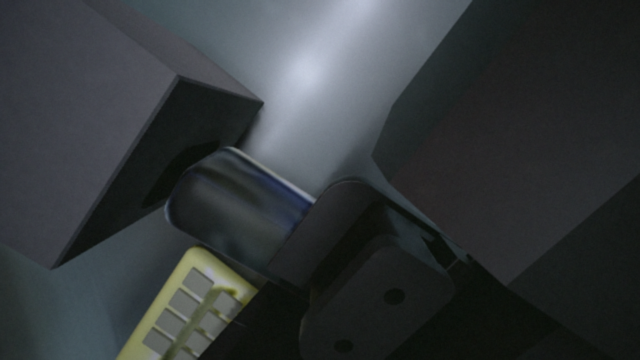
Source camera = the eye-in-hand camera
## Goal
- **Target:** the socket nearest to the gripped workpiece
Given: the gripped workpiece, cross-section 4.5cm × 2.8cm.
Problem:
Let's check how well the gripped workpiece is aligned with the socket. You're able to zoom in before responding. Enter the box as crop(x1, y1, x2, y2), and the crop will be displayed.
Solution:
crop(60, 10, 310, 260)
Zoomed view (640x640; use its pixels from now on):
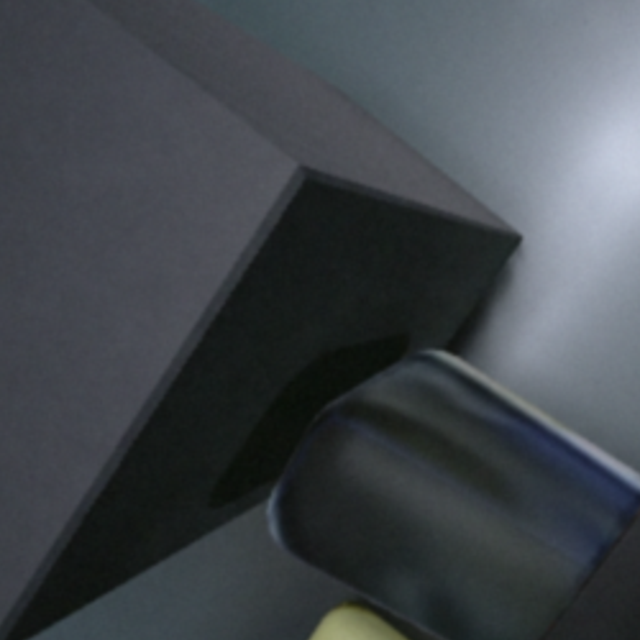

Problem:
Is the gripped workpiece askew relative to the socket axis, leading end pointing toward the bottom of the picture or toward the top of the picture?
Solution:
Down

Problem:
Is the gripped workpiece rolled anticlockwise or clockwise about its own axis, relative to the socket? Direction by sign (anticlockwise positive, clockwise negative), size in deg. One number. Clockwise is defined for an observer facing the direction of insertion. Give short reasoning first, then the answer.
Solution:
Across its leading end, its midline runs from [316, 467] to [371, 369]
Matched to the socket, that would run from [312, 469] to [374, 368]
So it's rolled about 7° anticlockwise
Answer: 7

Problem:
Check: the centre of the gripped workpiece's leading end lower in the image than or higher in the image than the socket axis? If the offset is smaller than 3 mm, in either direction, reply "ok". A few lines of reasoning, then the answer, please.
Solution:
Leading end at [343, 419], socket at [325, 409]
Gap along the axis ≈ 3.1 mm
Pushed straight in, it lands at [326, 408]
Its miss has a component of 1.8 px toward the top of the picture
Scale that way ≈ 6.33 px/mm
Offset = 1.8 / 6.33 = 0.3 mm
Answer: ok
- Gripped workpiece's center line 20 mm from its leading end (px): [449, 483]
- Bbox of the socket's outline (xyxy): [208, 332, 410, 507]
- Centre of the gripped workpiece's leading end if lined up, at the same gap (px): [342, 421]
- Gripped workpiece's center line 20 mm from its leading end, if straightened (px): [444, 491]
